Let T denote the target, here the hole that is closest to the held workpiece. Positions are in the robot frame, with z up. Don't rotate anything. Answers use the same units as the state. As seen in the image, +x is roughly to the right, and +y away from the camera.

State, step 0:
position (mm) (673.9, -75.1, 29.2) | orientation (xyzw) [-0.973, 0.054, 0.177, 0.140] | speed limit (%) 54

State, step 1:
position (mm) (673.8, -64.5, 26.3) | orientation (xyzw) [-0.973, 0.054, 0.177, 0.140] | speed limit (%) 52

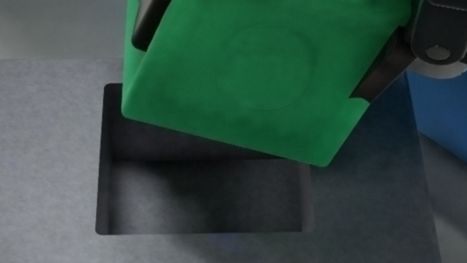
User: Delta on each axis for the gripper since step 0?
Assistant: (-0.1, 10.6, -2.9)
